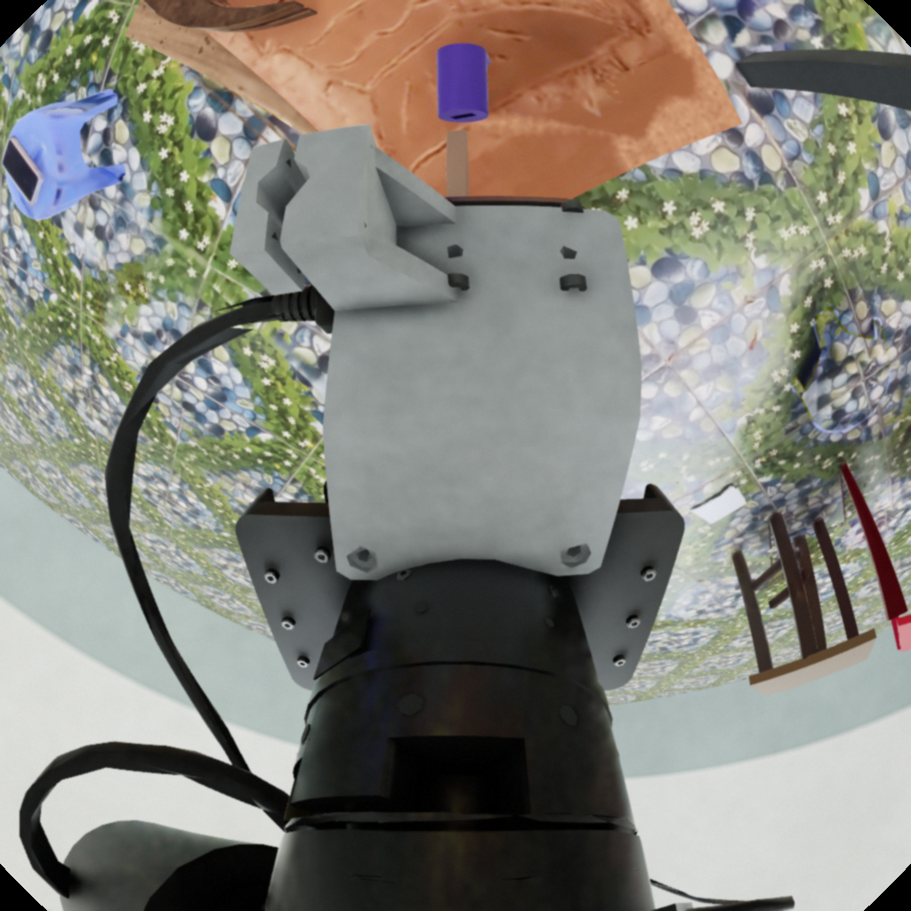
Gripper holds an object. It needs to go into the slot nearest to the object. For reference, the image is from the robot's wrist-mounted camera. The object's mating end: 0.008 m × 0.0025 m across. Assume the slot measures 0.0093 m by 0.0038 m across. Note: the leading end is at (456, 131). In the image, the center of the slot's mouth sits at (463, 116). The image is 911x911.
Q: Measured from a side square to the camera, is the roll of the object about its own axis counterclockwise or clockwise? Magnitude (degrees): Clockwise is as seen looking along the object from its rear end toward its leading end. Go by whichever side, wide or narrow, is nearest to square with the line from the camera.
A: 28.6 deg counterclockwise
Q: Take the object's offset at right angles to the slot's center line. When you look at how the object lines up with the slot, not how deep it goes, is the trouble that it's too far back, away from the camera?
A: No
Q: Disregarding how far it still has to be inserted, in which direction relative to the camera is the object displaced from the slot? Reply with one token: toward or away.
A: toward
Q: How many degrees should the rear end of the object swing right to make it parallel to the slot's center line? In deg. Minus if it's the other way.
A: 0.1
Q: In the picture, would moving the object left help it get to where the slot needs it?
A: No
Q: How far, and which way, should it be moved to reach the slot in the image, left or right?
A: 2.4 mm right
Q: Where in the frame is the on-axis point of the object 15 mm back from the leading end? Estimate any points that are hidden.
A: (457, 169)
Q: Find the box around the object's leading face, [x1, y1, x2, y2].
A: [446, 129, 467, 132]
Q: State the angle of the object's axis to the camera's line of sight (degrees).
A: 74.4
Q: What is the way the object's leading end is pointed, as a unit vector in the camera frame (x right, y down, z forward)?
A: [-0.02, -0.88, -0.48]
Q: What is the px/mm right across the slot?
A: 2.8
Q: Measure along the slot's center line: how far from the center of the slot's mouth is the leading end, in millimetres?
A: 7.1 mm
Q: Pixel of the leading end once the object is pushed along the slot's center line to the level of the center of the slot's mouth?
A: (456, 113)
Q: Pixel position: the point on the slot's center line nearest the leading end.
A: (463, 133)
